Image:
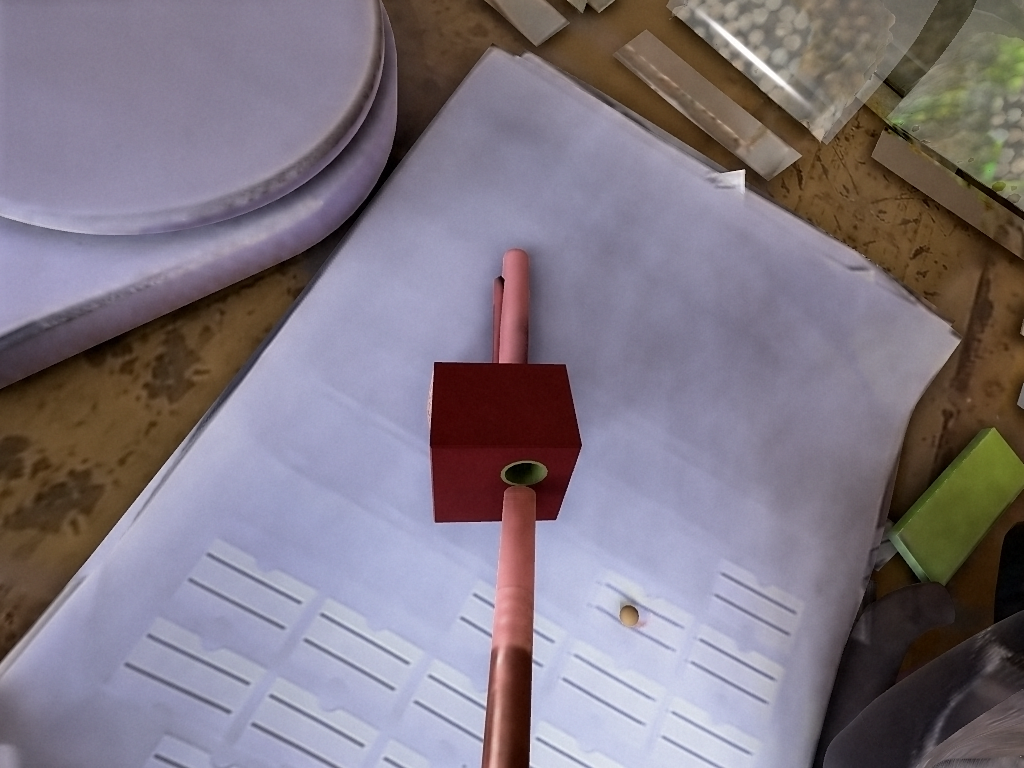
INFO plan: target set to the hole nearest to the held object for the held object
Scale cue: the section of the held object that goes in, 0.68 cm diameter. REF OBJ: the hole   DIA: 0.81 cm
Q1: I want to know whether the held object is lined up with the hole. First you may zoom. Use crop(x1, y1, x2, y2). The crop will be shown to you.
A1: crop(410, 410, 620, 620)
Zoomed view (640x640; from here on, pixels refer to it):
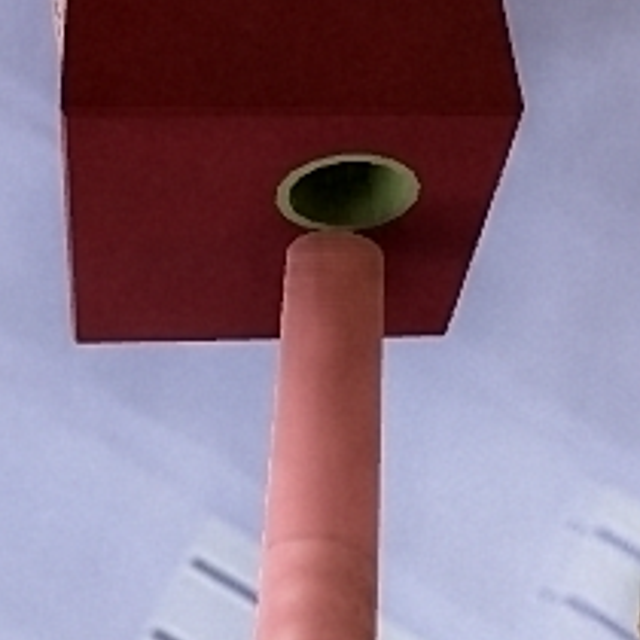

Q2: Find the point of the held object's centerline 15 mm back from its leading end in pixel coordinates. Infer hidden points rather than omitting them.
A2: (324, 451)

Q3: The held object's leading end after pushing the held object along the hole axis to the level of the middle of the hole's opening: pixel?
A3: (334, 227)

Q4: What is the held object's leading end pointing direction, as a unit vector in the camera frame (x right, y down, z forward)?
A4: [0.06, -0.71, 0.71]

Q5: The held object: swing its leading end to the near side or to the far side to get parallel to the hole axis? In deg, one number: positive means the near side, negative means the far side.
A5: 3

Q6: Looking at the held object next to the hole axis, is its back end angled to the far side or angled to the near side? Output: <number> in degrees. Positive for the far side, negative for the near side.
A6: -3

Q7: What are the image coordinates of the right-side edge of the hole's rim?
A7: (407, 188)

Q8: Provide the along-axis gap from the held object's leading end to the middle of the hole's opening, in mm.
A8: 1 mm

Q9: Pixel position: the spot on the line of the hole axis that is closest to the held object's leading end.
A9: (349, 211)

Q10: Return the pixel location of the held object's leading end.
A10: (336, 244)

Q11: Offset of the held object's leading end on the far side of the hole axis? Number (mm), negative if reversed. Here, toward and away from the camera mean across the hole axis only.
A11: 4

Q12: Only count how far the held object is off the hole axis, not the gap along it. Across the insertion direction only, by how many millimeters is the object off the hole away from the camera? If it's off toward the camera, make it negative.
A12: +4 mm

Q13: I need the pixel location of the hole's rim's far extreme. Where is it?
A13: (350, 225)

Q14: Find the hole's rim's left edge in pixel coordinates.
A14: (287, 199)

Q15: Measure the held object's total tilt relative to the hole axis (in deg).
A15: 8°
